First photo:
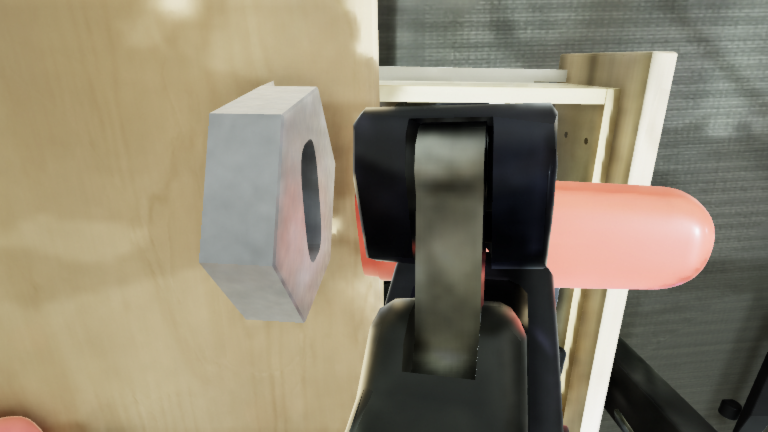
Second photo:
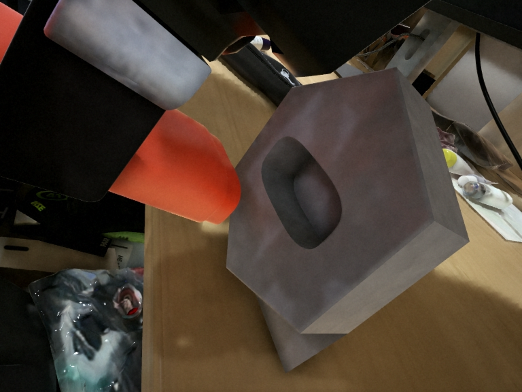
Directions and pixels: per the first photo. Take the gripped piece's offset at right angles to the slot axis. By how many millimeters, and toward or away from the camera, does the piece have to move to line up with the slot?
23.0 mm toward the camera.
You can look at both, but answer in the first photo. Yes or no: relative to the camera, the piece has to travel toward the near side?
Yes
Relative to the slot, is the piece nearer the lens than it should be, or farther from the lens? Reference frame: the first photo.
Farther
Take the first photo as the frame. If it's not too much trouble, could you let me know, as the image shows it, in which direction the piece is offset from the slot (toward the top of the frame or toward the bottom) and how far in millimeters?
Toward the bottom of the frame, 8.8 mm
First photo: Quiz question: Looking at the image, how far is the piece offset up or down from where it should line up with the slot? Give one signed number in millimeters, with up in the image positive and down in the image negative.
-8.8 mm
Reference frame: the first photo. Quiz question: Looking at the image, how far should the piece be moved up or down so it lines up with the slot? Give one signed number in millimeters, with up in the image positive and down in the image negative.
+8.8 mm
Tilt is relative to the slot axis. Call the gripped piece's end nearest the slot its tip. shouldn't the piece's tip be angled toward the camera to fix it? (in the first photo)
yes
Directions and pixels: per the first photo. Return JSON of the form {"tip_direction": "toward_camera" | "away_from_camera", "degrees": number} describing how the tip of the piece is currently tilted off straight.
{"tip_direction": "away_from_camera", "degrees": 9}
